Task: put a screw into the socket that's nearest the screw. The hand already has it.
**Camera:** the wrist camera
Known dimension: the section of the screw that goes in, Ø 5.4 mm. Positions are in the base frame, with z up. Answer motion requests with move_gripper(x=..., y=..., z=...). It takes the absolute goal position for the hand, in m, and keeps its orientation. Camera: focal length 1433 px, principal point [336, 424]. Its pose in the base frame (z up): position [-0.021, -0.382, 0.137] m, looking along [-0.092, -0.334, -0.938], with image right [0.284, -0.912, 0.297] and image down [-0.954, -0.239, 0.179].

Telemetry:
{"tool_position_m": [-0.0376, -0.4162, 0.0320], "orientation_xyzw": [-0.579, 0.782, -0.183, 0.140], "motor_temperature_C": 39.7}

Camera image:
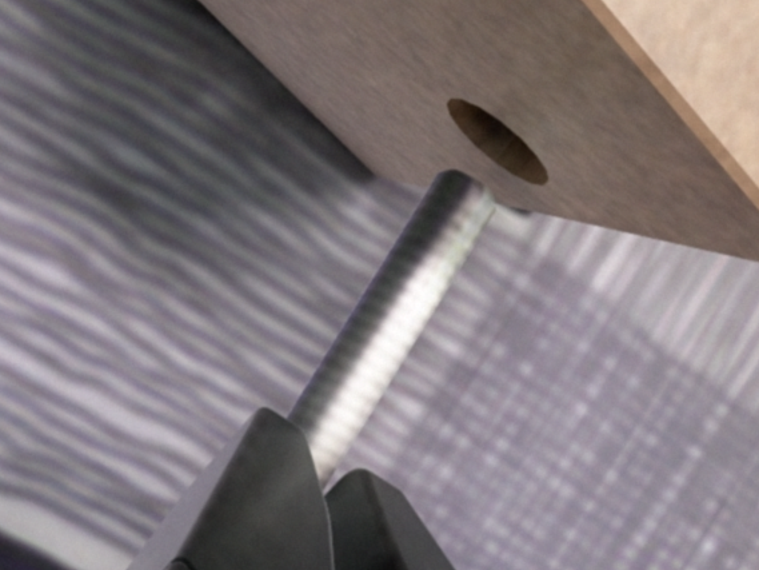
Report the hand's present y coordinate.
-0.4162 m
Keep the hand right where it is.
move_gripper(x=-0.0376, y=-0.4162, z=0.0320)
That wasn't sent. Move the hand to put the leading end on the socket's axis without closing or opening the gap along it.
move_gripper(x=-0.0367, y=-0.4143, z=0.0369)
